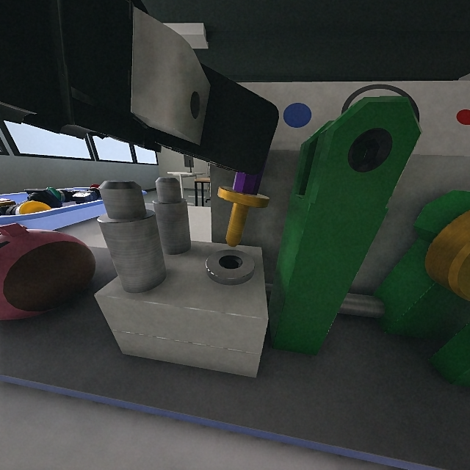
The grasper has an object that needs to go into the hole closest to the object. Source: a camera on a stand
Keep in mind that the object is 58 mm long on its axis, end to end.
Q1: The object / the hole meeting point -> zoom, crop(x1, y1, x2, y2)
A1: crop(170, 180, 290, 300)
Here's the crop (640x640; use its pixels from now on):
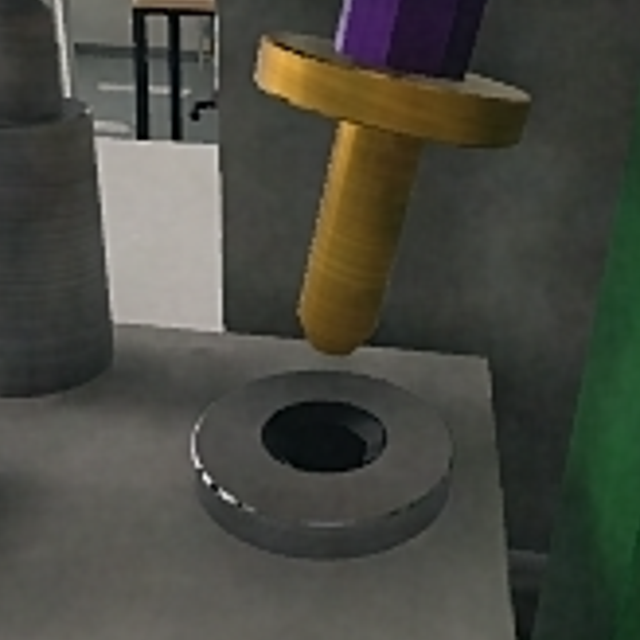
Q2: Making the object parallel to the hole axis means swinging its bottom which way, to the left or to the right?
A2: Right
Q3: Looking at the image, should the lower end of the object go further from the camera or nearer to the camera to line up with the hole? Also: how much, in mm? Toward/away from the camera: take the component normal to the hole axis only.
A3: 4 mm nearer
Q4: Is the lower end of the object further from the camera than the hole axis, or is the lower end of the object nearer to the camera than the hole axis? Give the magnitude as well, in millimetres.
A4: 4 mm further
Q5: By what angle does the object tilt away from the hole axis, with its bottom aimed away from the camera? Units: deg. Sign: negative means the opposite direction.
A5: -1.7
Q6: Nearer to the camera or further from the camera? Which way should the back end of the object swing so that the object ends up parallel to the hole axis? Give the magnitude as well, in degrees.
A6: 1.7 degrees nearer
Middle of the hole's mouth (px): (324, 434)
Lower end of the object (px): (331, 345)
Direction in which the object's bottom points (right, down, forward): [-0.22, 0.90, 0.37]
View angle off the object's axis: 63.9 degrees
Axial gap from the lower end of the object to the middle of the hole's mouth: 8 mm
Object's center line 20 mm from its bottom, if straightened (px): (339, 149)
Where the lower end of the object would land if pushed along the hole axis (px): (328, 409)
